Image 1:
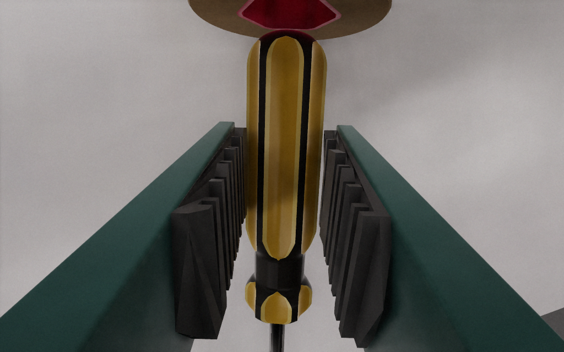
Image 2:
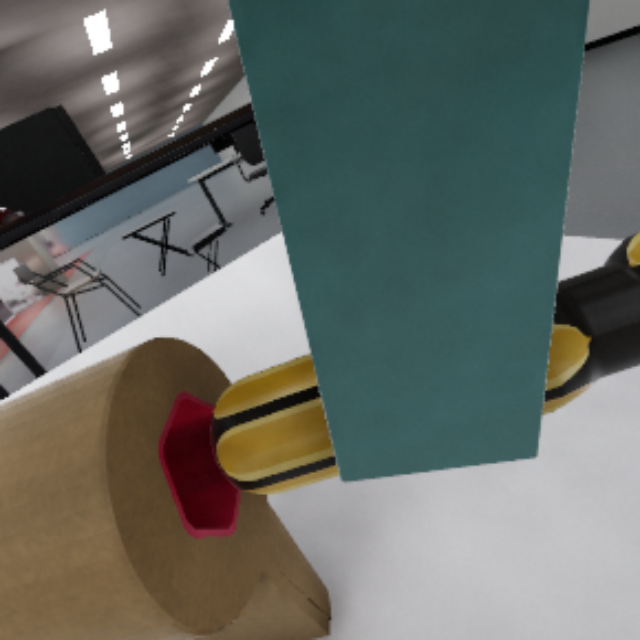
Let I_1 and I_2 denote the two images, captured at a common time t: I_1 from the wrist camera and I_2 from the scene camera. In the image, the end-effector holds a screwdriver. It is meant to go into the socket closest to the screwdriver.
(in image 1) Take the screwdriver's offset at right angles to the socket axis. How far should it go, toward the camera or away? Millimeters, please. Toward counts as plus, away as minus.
-2 mm
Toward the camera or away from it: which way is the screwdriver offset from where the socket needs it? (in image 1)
Toward
